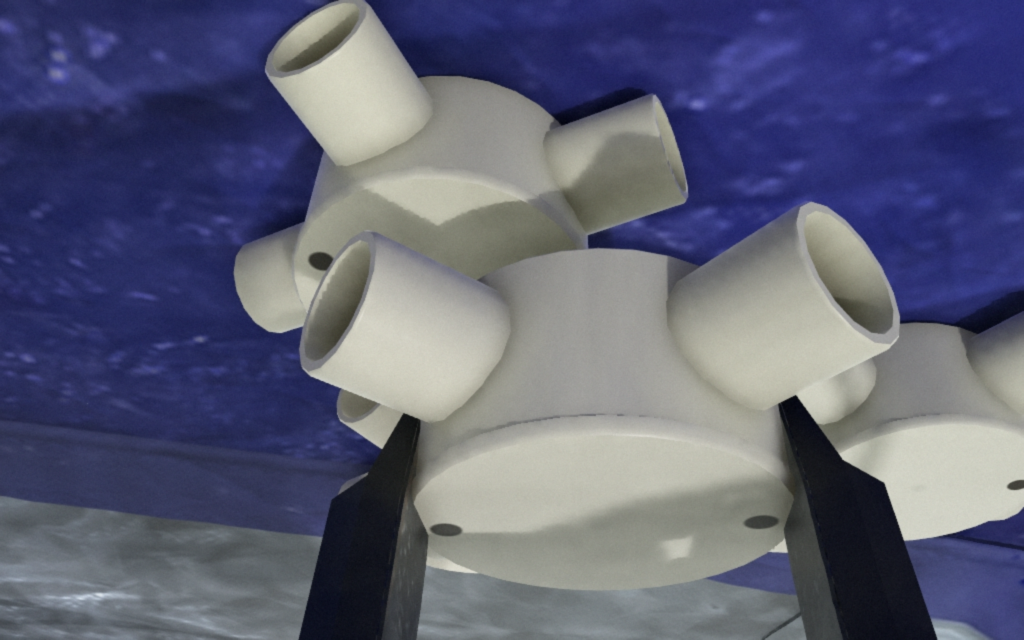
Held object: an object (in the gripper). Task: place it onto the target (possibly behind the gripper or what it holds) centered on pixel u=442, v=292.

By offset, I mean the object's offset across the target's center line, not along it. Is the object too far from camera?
No

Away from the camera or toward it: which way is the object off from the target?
toward

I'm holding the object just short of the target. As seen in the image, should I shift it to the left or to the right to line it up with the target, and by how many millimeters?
To the left, 31.9 mm

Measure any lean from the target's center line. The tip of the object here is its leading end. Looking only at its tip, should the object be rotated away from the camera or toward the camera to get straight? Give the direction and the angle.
Away from the camera, 5°
